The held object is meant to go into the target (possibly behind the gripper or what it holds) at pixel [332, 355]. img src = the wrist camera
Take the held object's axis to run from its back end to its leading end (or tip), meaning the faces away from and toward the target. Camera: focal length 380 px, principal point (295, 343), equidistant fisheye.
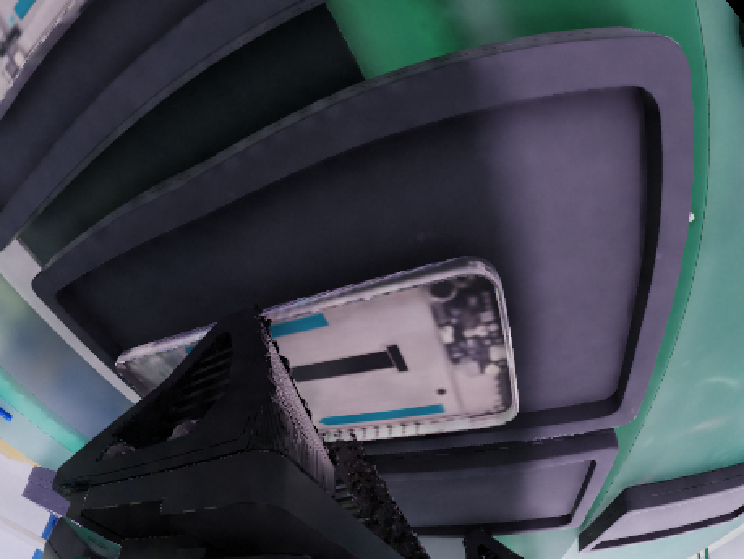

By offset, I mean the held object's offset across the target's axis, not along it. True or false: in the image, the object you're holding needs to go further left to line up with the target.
False
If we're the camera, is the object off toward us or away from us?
away from us
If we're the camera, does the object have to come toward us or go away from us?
toward us
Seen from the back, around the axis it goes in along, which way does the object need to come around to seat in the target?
Clockwise
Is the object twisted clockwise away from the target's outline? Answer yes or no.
No
